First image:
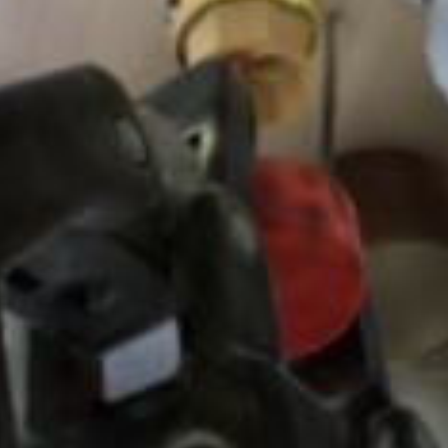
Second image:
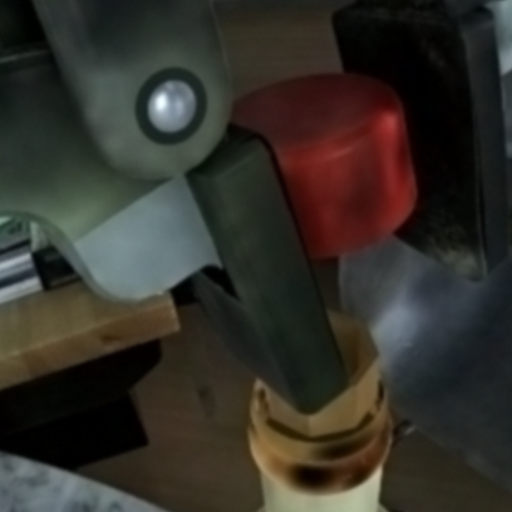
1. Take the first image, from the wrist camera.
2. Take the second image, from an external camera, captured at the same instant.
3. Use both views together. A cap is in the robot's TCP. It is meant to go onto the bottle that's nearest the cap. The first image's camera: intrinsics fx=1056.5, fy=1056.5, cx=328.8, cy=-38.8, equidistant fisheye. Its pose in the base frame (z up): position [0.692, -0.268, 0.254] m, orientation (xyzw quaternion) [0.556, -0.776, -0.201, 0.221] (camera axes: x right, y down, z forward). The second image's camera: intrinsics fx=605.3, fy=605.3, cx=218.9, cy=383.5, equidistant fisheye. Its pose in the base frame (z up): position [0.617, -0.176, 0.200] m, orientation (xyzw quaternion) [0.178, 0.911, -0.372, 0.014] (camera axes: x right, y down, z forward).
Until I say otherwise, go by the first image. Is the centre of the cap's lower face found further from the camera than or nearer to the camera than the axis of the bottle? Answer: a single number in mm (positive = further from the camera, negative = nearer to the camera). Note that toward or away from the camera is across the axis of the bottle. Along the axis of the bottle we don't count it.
+2
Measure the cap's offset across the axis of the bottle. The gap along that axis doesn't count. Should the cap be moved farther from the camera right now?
No
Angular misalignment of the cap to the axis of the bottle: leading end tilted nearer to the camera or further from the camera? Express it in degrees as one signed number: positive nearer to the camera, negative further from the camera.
-9.3
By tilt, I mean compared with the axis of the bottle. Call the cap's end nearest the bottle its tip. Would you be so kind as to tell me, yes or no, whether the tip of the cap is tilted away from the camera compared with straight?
Yes
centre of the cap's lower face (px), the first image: (264, 229)
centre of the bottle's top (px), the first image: (251, 88)
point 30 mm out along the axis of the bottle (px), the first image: (266, 237)
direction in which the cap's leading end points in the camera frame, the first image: [-0.11, -0.42, 0.90]
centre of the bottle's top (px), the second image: (317, 349)
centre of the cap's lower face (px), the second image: (323, 202)
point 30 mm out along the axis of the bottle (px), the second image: (304, 181)
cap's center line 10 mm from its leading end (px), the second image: (305, 135)
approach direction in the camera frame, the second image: [0.16, 0.67, 0.72]
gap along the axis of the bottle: 27 mm
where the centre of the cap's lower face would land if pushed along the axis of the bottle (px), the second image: (331, 348)
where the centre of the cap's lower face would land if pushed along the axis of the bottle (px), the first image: (251, 99)
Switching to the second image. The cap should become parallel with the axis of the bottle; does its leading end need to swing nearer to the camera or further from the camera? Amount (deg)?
1.7° nearer
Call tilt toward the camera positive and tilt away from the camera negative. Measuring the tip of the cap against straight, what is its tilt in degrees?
-1.7°
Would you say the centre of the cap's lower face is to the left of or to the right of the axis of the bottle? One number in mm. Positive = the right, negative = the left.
+2
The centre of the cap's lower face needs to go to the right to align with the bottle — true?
no
